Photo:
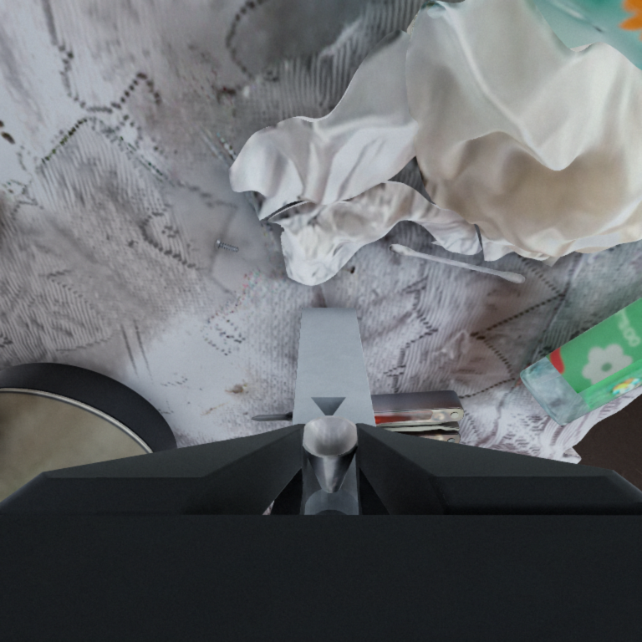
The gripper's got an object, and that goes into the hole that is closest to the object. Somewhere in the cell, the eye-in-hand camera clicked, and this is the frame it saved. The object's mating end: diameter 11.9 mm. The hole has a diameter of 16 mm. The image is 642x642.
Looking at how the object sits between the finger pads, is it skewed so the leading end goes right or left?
Left
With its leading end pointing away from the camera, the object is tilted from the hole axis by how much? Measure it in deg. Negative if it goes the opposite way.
-6
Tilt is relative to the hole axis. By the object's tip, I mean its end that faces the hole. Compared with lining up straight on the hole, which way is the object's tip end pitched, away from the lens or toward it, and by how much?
Toward the lens, 6°
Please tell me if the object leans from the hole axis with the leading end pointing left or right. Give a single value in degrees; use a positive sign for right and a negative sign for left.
1
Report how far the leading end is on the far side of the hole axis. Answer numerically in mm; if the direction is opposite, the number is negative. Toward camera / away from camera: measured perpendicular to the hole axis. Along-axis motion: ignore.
5
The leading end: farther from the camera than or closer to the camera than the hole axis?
Farther
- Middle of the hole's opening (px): (332,513)
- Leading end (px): (330,485)
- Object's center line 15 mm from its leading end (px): (331,445)
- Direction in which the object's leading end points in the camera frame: [0.01, 0.91, 0.43]
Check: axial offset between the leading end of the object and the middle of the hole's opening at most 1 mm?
No
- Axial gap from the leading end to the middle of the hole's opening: 5 mm
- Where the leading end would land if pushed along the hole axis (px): (330,495)
